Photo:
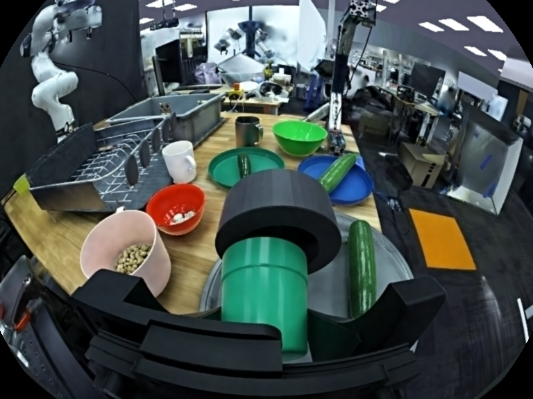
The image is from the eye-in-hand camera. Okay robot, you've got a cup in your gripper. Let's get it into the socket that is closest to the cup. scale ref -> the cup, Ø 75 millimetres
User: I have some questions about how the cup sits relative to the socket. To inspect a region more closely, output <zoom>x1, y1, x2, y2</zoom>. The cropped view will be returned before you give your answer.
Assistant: <zoom>150, 189, 360, 399</zoom>
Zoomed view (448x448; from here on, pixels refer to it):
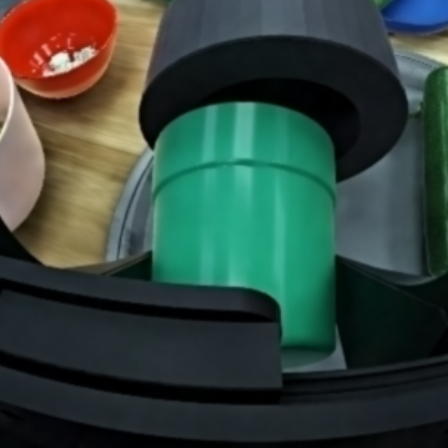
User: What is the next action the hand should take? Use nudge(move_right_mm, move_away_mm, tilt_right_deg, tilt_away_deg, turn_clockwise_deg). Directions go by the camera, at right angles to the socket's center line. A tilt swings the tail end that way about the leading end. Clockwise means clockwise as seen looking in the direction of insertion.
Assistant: nudge(12.7, -1.2, -1, 4, 0)
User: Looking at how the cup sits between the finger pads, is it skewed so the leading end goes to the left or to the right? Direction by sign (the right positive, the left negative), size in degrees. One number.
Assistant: -1
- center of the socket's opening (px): (274, 135)
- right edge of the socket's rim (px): (360, 133)
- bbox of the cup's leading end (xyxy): [155, 100, 333, 204]
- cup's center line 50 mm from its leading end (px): (243, 272)
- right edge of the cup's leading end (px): (333, 158)
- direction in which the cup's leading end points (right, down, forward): [0.00, -0.60, 0.80]
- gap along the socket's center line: 12.0 mm
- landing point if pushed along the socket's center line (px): (244, 137)
